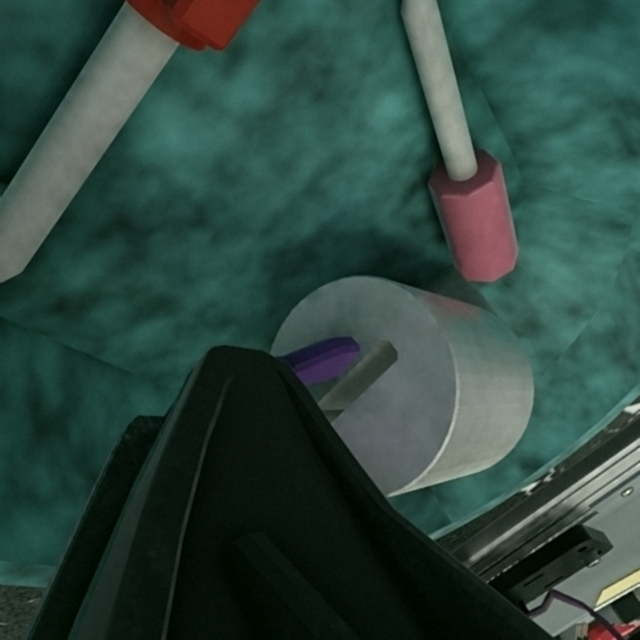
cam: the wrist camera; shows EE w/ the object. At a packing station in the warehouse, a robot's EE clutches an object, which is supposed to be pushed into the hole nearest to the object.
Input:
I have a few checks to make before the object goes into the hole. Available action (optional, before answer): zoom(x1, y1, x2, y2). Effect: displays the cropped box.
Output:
zoom(200, 240, 430, 470)
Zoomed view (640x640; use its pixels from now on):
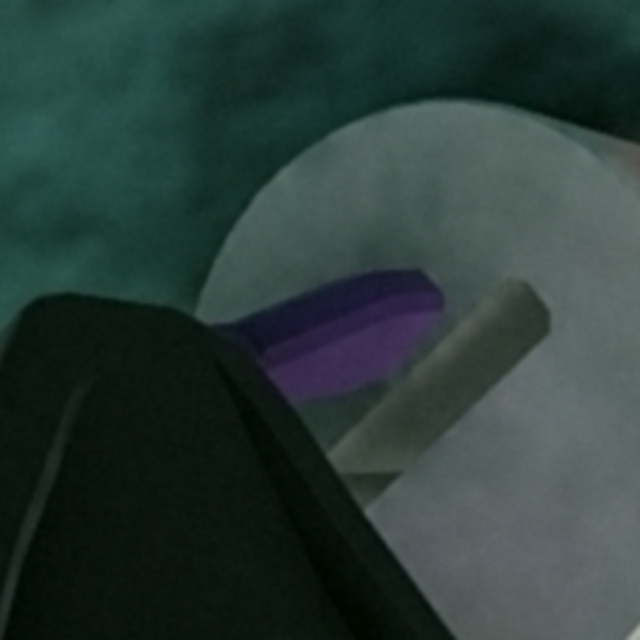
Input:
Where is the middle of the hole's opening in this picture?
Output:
(423, 406)
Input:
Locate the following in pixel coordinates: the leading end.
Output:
(345, 397)
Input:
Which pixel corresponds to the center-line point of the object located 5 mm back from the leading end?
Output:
(303, 404)
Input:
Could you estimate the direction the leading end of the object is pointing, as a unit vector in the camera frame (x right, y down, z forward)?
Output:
[0.55, -0.01, 0.83]
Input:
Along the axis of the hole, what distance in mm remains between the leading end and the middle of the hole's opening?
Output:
3 mm
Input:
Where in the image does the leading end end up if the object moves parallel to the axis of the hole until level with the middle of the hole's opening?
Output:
(372, 398)
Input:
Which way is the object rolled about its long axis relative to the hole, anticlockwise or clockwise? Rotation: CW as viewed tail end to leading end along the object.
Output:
anticlockwise
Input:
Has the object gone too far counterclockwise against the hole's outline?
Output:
Yes
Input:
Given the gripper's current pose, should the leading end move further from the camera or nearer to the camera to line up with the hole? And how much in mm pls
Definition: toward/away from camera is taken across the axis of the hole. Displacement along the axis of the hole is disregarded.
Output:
nearer, 4 mm
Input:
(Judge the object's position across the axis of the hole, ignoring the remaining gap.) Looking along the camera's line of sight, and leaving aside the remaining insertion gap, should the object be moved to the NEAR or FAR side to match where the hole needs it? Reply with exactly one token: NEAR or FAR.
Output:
NEAR
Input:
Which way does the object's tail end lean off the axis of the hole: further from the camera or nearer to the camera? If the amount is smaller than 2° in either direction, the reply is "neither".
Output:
neither
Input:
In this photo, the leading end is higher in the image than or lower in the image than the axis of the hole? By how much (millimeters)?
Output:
higher, 1 mm
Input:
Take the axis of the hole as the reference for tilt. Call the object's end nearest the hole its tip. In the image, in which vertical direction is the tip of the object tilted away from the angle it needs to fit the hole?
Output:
Up
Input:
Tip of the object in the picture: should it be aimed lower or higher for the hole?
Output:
lower
